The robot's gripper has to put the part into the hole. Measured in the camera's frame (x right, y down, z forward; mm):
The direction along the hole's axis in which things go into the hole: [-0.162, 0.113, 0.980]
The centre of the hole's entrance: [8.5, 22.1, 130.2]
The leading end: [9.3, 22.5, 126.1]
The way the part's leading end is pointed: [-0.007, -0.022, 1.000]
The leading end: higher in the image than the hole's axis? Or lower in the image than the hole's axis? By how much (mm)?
lower, 1 mm

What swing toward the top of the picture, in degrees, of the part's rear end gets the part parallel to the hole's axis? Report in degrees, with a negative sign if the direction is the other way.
+8

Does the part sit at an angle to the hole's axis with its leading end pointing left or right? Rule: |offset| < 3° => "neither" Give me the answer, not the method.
right

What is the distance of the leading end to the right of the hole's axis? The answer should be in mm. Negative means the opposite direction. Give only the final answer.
0
